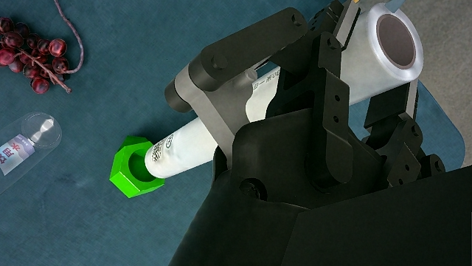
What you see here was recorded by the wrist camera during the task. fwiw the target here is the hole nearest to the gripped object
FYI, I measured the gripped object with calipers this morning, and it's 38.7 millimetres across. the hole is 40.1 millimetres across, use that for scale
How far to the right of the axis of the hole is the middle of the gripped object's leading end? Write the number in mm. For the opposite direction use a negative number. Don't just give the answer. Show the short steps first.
Leading end at (161, 161), hole at (145, 165)
Gap along the axis ≈ 34.0 mm
Pushed straight in, it lands at (149, 169)
Its miss has a component of 4.5 px to the right
Scale that way ≈ 0.82 px/mm
Offset = 4.5 / 0.82 = 5.5 mm
Answer: 5.5

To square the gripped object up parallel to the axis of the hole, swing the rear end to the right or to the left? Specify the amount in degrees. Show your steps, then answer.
Leading end at (161, 161)
50 mm back along its center line: (179, 152)
If it were straight, that would be at (183, 146)
The difference has a component of 3.2 px to the left
At about 0.92 px/mm, that's 3.2 / 0.92 = 3.5 mm
Its rear end leans asin(3.5 / 50) = 4° that way, so its leading end points to the right
Answer: right, 4°

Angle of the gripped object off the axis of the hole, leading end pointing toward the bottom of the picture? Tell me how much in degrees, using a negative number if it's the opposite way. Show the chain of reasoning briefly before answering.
Leading end at (161, 161)
50 mm back along its center line: (179, 152)
If it were straight, that would be at (183, 146)
The difference has a component of 6.1 px toward the bottom of the picture
At about 0.93 px/mm, that's 6.1 / 0.93 = 6.6 mm
Its rear end leans asin(6.6 / 50) = 8° that way, so its leading end points toward the top of the picture
Answer: -8

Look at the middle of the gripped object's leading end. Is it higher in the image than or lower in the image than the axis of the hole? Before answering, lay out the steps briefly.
Leading end at (161, 161), hole at (145, 165)
Gap along the axis ≈ 34.0 mm
Pushed straight in, it lands at (149, 169)
Its miss has a component of 3.4 px toward the bottom of the picture
Scale that way ≈ 0.82 px/mm
Offset = 3.4 / 0.82 = 4.1 mm
Answer: lower
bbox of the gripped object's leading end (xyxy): [144, 143, 178, 178]
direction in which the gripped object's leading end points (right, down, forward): [-0.51, 0.24, 0.83]
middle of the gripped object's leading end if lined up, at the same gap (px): (157, 156)
